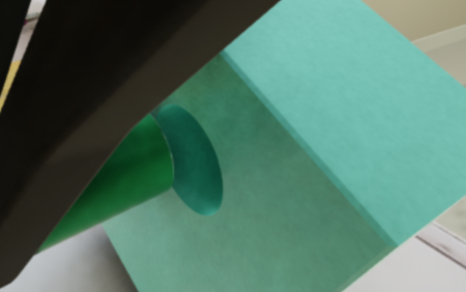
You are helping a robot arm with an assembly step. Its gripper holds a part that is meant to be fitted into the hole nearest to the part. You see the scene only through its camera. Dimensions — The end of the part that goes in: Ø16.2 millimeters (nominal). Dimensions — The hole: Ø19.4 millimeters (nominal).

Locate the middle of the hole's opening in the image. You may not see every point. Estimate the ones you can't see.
(186, 160)

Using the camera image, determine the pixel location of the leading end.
(151, 147)

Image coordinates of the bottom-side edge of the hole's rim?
(209, 215)

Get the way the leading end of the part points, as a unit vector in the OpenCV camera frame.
[0.81, -0.29, 0.51]

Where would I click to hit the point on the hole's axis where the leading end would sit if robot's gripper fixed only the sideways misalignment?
(174, 165)

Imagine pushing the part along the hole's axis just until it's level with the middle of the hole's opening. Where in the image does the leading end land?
(162, 142)

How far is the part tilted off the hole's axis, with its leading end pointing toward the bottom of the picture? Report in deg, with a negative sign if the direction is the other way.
0

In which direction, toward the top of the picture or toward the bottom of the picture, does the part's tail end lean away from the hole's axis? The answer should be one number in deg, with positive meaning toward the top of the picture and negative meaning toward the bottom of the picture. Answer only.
0

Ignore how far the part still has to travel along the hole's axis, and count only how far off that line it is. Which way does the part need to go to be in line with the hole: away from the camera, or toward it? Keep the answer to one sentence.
It needs to go toward the camera.

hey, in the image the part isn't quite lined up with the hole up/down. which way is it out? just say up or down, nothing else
up

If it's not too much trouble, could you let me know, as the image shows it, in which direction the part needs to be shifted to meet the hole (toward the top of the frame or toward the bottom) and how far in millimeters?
Toward the bottom of the frame, 4 mm
